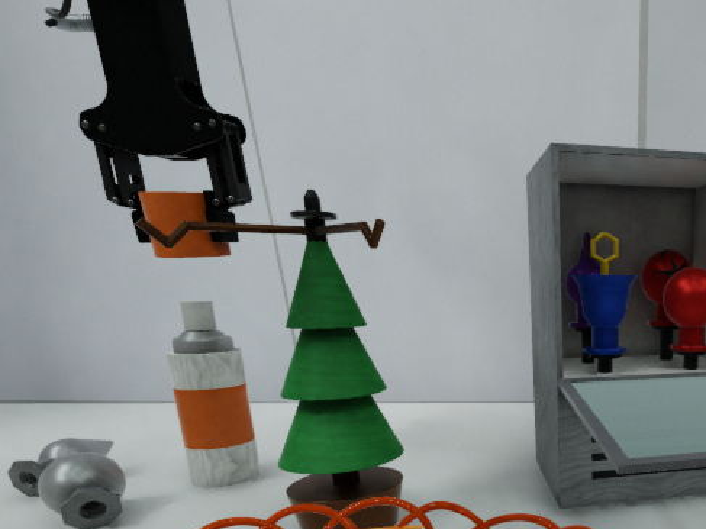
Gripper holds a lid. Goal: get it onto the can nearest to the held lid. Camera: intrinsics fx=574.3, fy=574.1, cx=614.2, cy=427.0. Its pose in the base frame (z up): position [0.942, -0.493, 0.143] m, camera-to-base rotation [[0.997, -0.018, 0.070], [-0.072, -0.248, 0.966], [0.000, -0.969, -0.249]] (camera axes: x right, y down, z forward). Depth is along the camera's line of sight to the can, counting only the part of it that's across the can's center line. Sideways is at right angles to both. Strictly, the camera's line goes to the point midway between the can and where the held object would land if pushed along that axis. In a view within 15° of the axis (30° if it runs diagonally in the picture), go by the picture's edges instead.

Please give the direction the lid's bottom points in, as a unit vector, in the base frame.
[0.01, 0.10, -1.00]
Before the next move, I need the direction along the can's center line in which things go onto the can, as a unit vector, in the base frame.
[0.00, 0.00, -1.00]
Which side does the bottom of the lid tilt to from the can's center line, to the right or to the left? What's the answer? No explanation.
right
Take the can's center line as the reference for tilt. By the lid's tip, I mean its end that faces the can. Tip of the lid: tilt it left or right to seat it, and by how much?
Left by 3°
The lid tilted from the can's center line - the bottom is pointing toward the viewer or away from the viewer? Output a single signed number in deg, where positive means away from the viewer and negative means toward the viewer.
5
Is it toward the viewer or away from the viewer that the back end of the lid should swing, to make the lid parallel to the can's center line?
away
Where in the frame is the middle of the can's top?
(196, 301)
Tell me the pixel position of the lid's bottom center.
(194, 255)
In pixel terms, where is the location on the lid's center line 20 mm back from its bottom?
(187, 224)
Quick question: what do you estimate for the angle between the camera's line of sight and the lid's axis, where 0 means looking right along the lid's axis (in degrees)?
87
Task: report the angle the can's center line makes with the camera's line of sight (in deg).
88
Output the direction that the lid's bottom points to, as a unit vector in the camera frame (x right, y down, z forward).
[0.00, 0.94, 0.34]
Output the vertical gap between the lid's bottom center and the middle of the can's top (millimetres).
30
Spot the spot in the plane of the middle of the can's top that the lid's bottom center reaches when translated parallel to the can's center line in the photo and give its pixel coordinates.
(202, 300)
